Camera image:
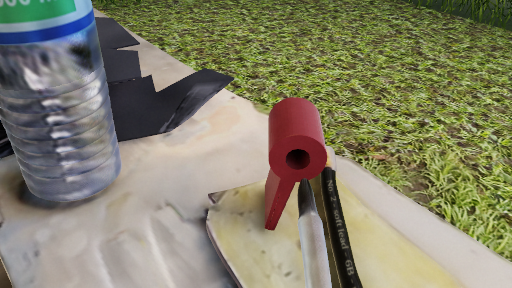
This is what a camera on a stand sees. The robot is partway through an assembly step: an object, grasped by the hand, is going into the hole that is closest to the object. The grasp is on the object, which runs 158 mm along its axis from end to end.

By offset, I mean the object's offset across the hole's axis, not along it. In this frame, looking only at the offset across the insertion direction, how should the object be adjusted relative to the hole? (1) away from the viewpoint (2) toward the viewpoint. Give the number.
1
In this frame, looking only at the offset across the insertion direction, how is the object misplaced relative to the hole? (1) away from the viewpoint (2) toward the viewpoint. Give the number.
2
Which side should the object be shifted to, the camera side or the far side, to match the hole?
The far side, 1.7 mm.
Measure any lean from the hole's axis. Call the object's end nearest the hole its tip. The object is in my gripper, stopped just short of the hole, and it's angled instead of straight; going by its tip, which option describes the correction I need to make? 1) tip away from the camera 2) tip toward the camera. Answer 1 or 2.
1
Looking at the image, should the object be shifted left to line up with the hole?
Yes
